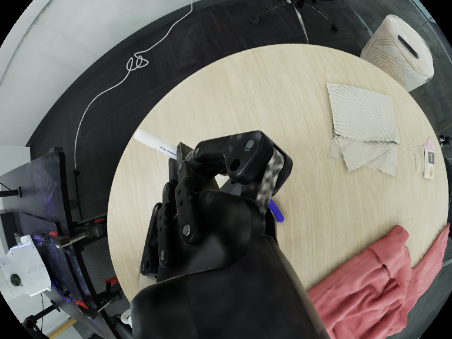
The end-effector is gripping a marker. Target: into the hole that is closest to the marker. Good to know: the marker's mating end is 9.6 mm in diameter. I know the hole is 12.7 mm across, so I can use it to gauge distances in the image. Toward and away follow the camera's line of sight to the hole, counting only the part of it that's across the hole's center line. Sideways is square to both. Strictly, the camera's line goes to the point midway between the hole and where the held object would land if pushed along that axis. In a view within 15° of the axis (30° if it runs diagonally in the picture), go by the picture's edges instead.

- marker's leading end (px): (224, 178)
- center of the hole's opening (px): (234, 180)
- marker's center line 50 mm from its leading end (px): (185, 158)
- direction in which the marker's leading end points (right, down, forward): [0.72, 0.39, 0.58]
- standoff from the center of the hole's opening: 20.2 mm
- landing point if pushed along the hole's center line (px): (235, 189)
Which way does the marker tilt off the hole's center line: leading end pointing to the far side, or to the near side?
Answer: far side
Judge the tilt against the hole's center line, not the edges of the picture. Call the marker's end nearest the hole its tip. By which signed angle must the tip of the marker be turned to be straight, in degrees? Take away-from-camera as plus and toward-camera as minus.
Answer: -11°
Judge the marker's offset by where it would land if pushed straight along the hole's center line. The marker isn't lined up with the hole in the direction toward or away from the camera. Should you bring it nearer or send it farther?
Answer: Farther
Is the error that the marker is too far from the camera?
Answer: No
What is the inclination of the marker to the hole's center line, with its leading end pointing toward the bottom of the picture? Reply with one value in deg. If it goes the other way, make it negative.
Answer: -13
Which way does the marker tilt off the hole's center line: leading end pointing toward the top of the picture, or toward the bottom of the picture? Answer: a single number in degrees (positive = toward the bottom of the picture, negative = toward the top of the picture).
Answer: -13
